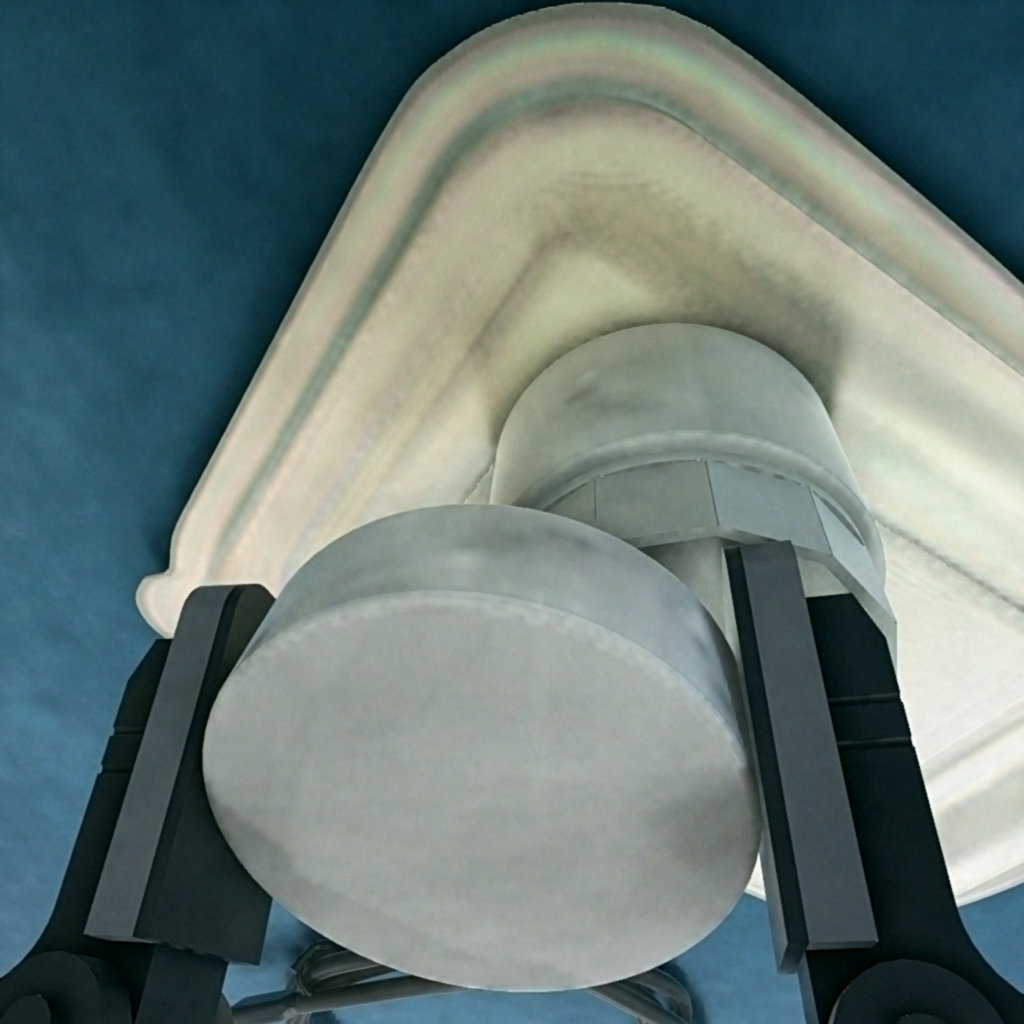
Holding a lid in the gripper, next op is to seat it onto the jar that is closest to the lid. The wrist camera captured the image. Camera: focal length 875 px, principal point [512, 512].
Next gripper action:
Tilt the lid's tail end 4° right and 7° away from the camera, pivoting on its leading end. Shift the lid 21.6 mm right and 2.8 mm away from the camera. Then slide it straight on.

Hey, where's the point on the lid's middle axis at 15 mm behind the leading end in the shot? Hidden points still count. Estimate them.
[473, 819]

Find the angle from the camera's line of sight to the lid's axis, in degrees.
44°

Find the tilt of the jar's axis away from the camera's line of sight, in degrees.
49°

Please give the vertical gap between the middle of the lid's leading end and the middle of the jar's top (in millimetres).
5.9 mm

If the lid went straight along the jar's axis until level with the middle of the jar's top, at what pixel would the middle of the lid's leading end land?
[500, 671]

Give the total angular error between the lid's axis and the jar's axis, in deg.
8°
